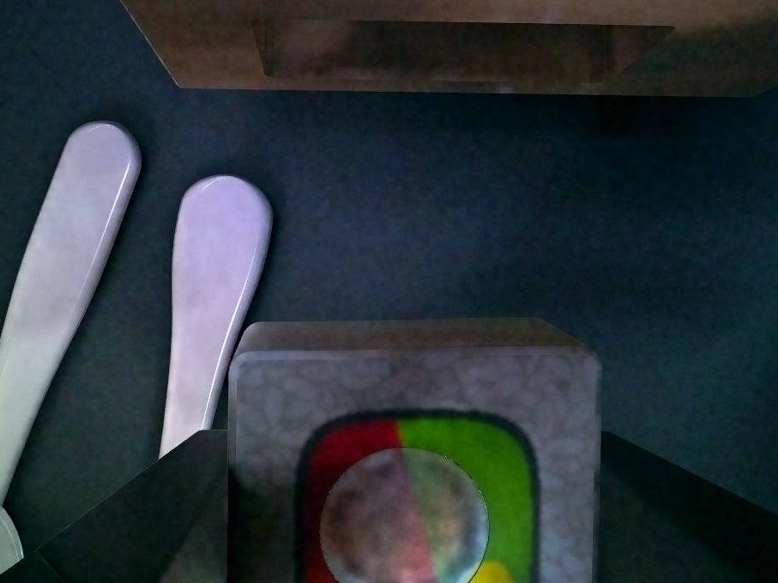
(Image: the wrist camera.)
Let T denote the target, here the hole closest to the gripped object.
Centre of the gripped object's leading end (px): (406, 329)
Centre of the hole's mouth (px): (449, 54)
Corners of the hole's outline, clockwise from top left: (249, 18), (679, 25), (606, 83), (265, 77)
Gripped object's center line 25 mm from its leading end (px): (406, 554)
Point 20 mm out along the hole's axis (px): (447, 250)
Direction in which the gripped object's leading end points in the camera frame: [0.00, -1.00, -0.07]
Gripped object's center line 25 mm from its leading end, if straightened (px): (404, 563)
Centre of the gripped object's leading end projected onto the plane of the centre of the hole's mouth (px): (409, 72)
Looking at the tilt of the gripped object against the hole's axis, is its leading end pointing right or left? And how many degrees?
0°
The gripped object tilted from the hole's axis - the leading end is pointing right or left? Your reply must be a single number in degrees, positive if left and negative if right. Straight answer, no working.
0
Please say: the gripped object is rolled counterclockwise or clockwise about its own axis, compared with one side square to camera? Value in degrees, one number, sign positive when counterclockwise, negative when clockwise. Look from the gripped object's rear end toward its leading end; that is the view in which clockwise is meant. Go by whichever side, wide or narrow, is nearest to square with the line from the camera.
-6
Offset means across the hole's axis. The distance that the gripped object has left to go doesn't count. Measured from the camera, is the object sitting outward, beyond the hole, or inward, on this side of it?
Outward
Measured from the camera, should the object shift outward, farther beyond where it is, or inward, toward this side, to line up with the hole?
Inward
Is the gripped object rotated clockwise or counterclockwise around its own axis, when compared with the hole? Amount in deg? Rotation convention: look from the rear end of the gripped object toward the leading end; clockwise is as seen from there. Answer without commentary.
Clockwise, 1°
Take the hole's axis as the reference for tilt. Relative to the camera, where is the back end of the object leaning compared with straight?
Away from the camera
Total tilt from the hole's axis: 7°
